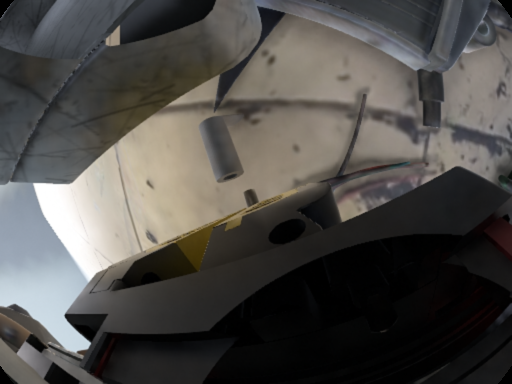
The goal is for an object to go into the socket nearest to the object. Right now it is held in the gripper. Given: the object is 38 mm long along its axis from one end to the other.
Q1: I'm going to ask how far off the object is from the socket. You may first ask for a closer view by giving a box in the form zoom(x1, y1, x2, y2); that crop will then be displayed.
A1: zoom(180, 130, 280, 230)
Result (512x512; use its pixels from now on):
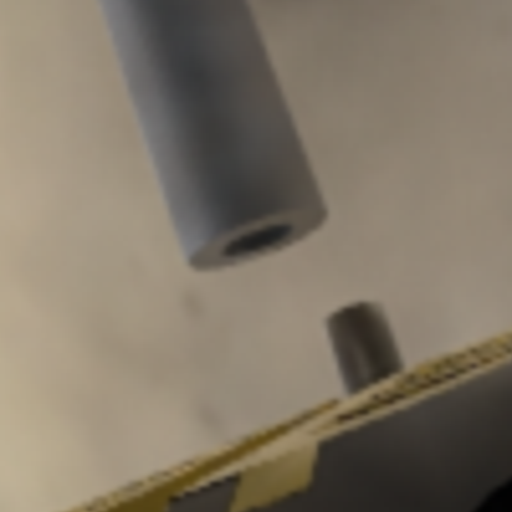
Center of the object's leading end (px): [353, 315]
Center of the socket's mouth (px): [258, 240]
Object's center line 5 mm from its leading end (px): [368, 360]
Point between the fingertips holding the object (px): [399, 442]
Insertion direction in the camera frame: [-0.36, -0.92, 0.14]
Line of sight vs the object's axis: 72 degrees
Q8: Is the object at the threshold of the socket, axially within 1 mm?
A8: No
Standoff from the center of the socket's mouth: 10.9 mm
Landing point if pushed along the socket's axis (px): [316, 218]
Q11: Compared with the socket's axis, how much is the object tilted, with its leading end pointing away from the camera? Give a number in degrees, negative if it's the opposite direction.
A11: 9
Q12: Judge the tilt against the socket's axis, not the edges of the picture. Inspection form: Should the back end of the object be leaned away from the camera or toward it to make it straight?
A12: The back end should be leaned 9° away from the camera.
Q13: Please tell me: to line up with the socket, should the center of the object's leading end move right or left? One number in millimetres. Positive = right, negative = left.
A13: -6.5
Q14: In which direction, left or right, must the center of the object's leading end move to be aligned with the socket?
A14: Left
